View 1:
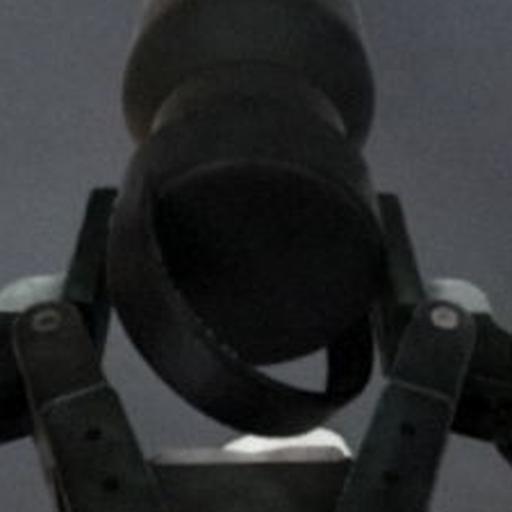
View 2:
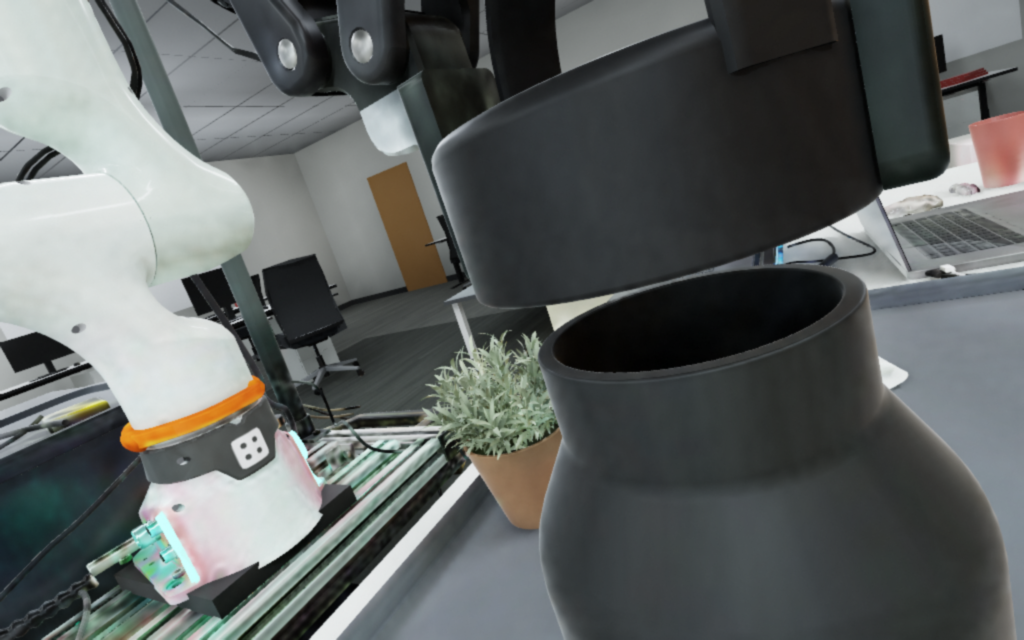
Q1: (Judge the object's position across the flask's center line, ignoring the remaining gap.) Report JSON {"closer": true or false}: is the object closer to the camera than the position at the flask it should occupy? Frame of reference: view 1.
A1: {"closer": true}
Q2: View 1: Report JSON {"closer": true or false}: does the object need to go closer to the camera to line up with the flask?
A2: {"closer": false}
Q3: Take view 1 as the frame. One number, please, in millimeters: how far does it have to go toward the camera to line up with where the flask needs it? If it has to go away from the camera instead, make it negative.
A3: -3.5 mm
